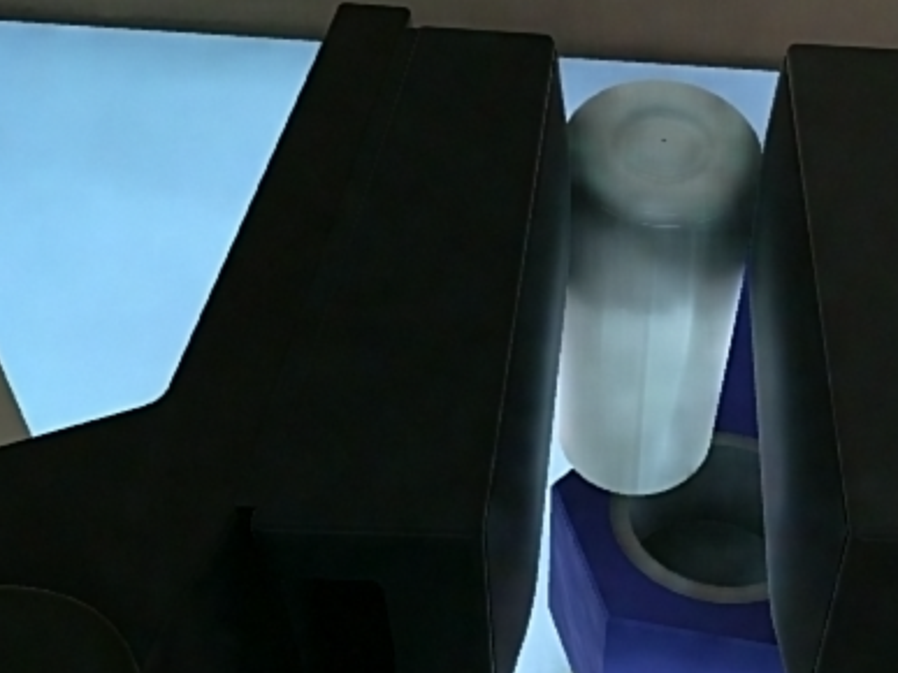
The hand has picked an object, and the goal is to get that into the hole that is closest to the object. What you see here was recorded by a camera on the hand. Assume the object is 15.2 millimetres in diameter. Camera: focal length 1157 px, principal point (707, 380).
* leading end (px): (634, 429)
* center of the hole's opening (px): (722, 511)
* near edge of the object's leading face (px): (623, 496)
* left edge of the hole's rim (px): (628, 499)
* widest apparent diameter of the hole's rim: 188 px
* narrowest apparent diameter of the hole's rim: 140 px
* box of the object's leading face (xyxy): [557, 367, 711, 496]
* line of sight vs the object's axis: 32.3 deg
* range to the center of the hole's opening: 12.9 cm
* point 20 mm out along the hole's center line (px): (745, 377)
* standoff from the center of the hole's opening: 1.49 cm
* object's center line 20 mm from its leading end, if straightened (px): (649, 267)
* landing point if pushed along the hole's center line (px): (625, 527)

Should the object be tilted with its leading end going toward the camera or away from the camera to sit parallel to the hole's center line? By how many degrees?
13.1 deg toward

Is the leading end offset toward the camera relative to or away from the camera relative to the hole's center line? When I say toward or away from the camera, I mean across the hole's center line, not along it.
toward

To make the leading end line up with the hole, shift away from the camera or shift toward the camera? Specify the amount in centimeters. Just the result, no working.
0.41 cm away

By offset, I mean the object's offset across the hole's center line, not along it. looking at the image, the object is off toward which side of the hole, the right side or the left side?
the left side

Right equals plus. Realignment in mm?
10.2 mm

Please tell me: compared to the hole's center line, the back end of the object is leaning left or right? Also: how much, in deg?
1.1 deg right
